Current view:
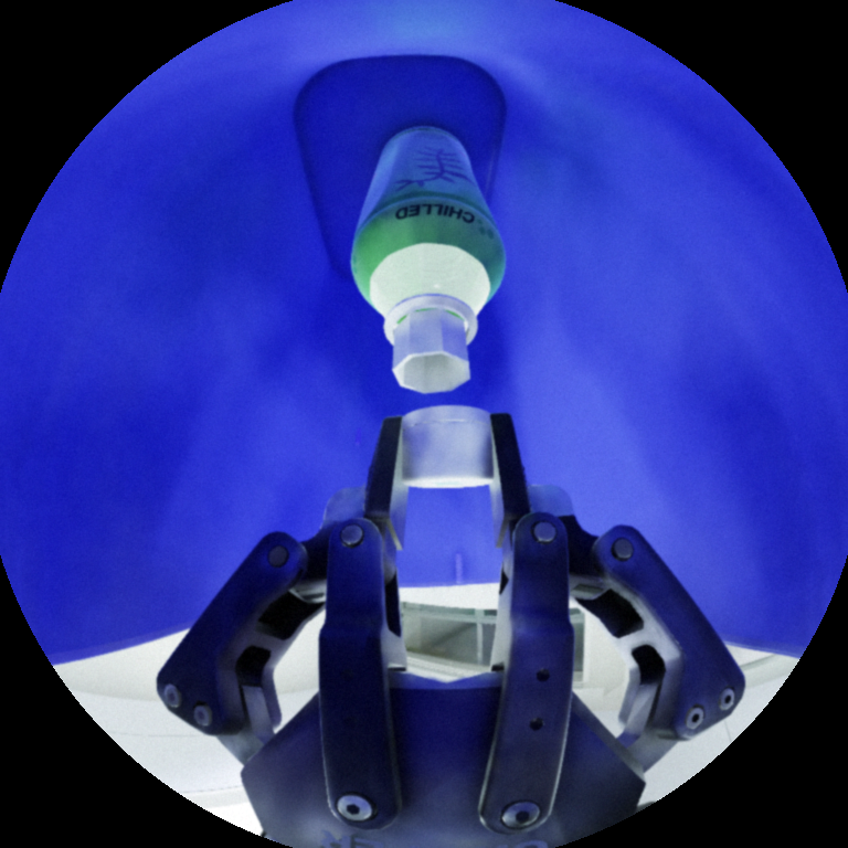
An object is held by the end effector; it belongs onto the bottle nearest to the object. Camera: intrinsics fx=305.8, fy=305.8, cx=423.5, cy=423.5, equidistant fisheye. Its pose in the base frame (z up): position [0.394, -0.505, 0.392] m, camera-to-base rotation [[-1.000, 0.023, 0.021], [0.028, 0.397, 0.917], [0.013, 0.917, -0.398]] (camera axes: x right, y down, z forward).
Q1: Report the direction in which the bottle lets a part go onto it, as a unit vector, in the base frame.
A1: [0.00, 0.00, -1.00]

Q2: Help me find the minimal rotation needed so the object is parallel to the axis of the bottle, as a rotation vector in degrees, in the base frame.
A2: [6, 0, 0]

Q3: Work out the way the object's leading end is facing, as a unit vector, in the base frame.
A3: [-0.01, -0.11, -0.99]

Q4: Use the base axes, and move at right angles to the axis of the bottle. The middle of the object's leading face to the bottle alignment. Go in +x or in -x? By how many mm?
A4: 4.4 mm +x

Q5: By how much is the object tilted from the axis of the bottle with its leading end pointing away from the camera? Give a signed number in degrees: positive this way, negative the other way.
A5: -6.1

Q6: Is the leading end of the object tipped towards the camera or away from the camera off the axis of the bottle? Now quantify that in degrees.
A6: 6.1° towards

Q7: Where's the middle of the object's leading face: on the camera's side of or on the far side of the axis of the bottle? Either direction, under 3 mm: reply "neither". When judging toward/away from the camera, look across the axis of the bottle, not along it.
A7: far side

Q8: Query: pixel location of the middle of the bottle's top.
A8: (432, 374)

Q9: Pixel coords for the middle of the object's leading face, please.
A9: (447, 420)

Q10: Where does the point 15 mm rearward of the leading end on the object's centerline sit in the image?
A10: (448, 465)

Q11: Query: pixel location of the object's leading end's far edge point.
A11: (446, 432)

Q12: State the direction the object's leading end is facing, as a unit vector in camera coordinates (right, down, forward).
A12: [-0.01, -0.95, 0.30]

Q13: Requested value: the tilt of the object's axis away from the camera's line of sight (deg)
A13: 72.0

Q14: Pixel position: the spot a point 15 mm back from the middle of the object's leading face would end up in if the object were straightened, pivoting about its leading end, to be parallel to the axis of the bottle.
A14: (449, 464)

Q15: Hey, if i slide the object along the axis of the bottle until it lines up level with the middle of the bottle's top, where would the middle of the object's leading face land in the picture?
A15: (445, 391)
